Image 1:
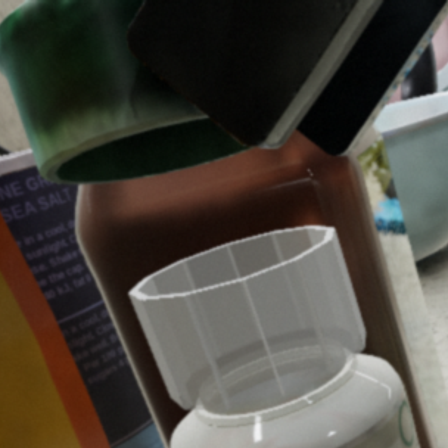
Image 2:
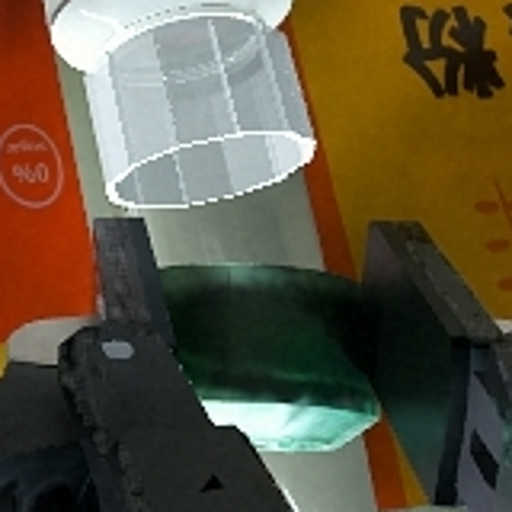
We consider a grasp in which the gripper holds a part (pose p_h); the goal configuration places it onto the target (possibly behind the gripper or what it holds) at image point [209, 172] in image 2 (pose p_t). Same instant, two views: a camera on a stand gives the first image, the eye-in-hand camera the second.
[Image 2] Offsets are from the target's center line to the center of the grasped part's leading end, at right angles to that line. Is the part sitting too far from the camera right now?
Yes

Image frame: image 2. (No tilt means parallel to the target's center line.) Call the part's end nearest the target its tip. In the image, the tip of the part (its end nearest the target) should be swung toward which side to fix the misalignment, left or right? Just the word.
left

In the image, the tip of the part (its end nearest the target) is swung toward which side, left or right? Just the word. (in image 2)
right

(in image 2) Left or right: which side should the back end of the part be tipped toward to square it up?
Right
